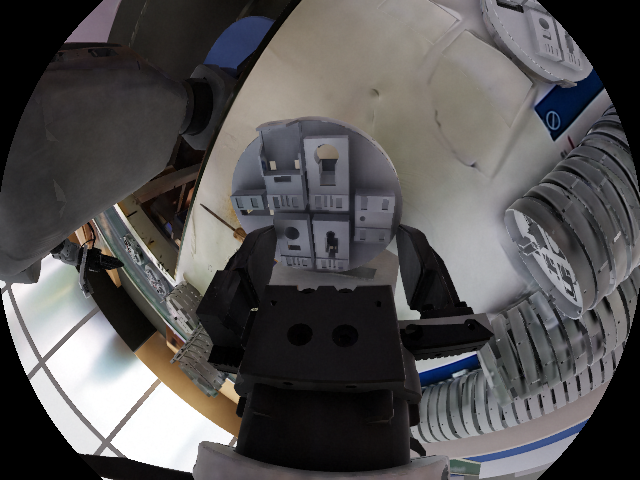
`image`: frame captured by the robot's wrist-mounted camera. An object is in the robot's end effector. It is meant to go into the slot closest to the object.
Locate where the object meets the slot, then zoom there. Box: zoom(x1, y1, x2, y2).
zoom(200, 80, 470, 350)
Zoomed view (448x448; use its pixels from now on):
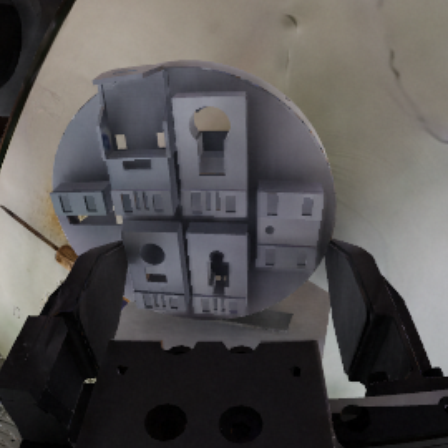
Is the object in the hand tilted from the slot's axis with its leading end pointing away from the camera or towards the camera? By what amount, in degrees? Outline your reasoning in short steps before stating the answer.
If it were straight, the object would be seen about 55° from end-on
It's seen about 45° from end-on
Its back end leans 55 - 45 = 10° towards the camera, so its leading end points away from the camera
So: away, 10 degrees
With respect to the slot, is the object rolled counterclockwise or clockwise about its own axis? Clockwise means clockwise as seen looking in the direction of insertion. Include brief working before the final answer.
Across its leading end, its midline runs from (172, 308) to (225, 312)
Matched to the slot, that would run from (174, 304) to (224, 316)
So it's rolled about 11° counterclockwise
So: counterclockwise
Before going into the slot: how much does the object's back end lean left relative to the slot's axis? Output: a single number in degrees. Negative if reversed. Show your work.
Leading end at (198, 310)
50 mm back along its center line: (189, 214)
If it were straight, that would be at (187, 206)
The difference has a component of 1.5 px right
At about 2.61 px/mm, that's 1.5 / 2.61 = 0.6 mm
Its back end leans asin(0.6 / 50) = 1° that way, so its leading end points left
So: -1
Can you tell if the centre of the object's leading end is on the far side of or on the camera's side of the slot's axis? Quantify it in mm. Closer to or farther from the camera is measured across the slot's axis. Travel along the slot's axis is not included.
far side, 1.6 mm
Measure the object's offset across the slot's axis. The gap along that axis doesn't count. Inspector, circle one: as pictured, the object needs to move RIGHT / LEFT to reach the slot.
Right
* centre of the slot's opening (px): (221, 312)
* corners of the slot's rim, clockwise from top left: (166, 295), (293, 313), (287, 333), (153, 311)
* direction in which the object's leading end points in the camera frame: [0.07, 0.79, 0.62]
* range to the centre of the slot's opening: 16.8 cm
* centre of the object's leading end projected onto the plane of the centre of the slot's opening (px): (199, 312)
